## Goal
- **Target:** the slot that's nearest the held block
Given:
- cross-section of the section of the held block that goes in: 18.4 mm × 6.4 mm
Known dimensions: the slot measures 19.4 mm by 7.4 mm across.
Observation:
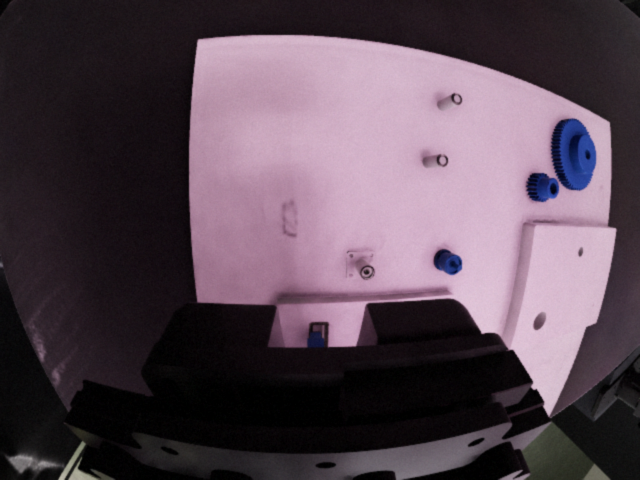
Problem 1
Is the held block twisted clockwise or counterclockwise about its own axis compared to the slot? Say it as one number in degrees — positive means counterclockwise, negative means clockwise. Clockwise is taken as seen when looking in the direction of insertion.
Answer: 3

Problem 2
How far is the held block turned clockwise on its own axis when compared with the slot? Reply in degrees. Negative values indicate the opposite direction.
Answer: -3

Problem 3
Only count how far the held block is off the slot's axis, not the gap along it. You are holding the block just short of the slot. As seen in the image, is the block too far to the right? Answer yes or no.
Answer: No

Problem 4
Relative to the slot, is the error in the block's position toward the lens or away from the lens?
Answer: Away from the lens

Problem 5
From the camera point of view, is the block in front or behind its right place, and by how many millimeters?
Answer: Behind, 2.1 mm

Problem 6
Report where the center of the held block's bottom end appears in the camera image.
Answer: (315, 344)

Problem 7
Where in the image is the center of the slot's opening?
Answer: (318, 338)

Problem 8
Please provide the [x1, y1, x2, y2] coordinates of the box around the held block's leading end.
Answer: [309, 331, 321, 356]

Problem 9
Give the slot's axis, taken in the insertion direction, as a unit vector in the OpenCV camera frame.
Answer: [-0.11, -0.19, 0.98]

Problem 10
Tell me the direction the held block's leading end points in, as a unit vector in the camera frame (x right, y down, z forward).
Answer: [-0.03, -0.19, 0.98]

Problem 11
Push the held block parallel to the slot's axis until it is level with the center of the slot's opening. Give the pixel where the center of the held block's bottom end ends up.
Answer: (315, 342)
